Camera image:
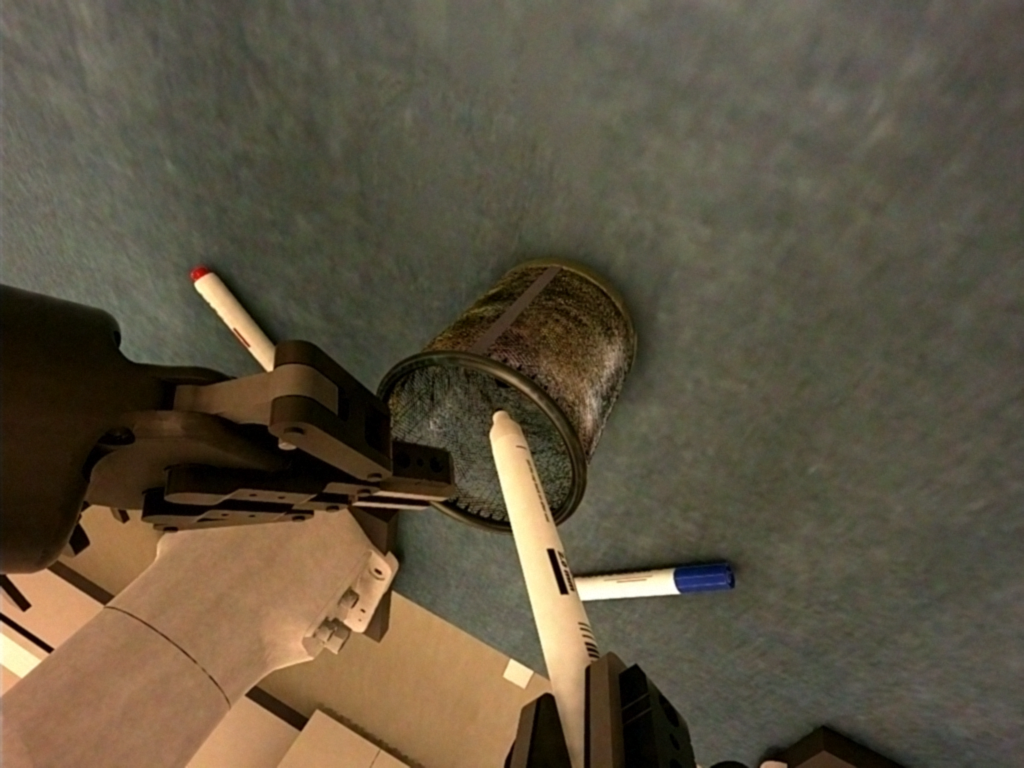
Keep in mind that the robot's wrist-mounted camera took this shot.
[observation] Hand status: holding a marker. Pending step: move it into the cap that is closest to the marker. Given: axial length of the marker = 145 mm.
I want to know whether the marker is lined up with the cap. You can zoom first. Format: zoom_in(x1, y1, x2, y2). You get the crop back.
zoom_in(360, 290, 550, 480)
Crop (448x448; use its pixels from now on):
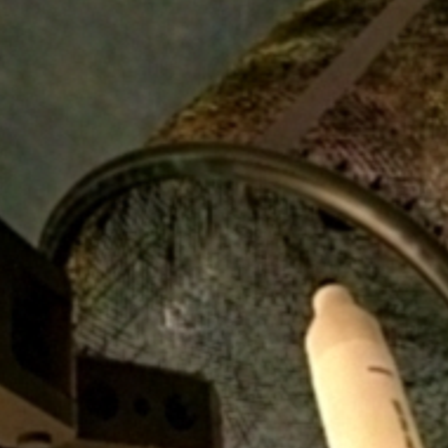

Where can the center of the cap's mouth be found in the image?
(348, 206)

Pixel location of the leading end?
(326, 280)

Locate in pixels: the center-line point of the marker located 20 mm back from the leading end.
(346, 348)

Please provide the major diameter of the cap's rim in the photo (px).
61

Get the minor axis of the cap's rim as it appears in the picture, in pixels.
50

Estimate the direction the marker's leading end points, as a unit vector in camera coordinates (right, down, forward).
[-0.19, -0.54, 0.82]

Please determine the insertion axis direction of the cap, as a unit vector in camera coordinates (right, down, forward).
[-0.18, -0.56, 0.81]

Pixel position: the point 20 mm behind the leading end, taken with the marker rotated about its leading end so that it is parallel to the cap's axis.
(344, 350)

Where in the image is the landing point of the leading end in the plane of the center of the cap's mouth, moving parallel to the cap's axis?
(299, 180)

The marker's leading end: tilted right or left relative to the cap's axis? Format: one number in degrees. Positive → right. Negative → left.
-1

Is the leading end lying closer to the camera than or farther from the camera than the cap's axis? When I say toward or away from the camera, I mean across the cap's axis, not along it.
Closer

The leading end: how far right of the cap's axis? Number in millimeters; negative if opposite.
-8.2

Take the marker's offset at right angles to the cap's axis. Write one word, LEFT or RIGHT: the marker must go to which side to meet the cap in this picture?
RIGHT
